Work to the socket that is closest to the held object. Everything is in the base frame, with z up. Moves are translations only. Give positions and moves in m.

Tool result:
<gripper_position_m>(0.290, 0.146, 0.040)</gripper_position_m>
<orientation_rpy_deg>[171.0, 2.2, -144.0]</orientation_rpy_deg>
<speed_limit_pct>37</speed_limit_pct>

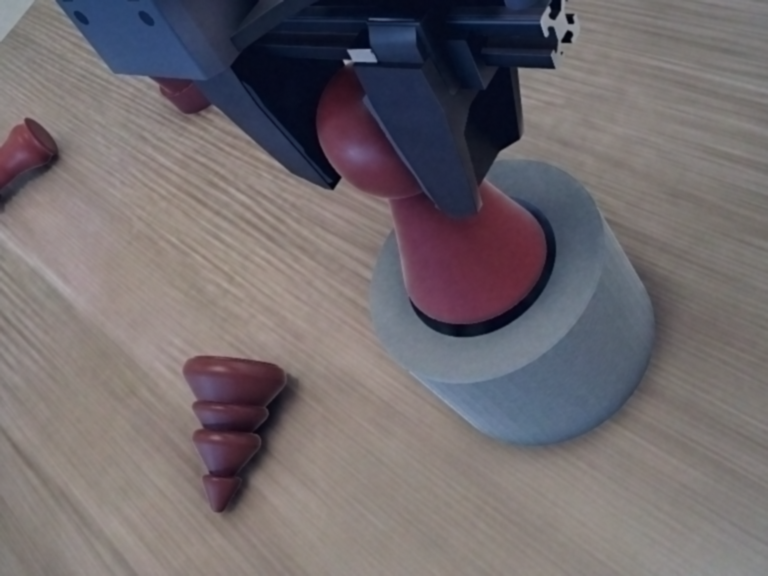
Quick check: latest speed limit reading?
37%
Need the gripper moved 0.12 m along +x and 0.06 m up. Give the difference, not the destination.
(0.120, 0.000, 0.060)
